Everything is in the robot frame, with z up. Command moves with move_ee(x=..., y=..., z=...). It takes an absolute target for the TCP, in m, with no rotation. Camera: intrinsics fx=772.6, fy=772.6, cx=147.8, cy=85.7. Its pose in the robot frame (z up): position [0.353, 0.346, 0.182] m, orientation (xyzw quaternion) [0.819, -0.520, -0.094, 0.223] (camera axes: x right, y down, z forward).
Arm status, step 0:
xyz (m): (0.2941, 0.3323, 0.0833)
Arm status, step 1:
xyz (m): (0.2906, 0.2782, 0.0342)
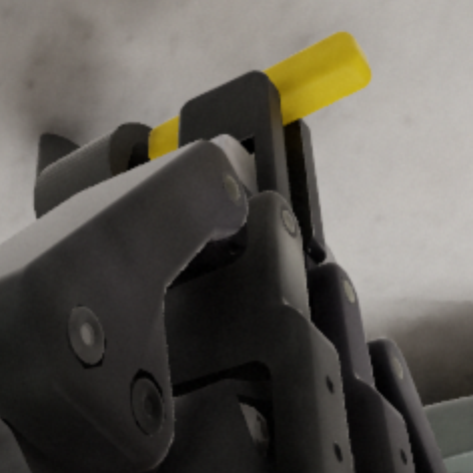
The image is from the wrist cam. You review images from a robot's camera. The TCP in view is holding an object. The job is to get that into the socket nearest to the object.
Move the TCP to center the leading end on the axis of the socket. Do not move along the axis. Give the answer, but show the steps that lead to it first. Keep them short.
Now at (0.2906, 0.2782, 0.0342)
Move by (-0.0015, -0.0001, 0.0033)
x: 0.2906 - 0.0015 = 0.2891
y: 0.2782 - 0.0001 = 0.2781
z: 0.0342 + 0.0033 = 0.0375
Answer: move_ee(x=0.2891, y=0.2781, z=0.0375)
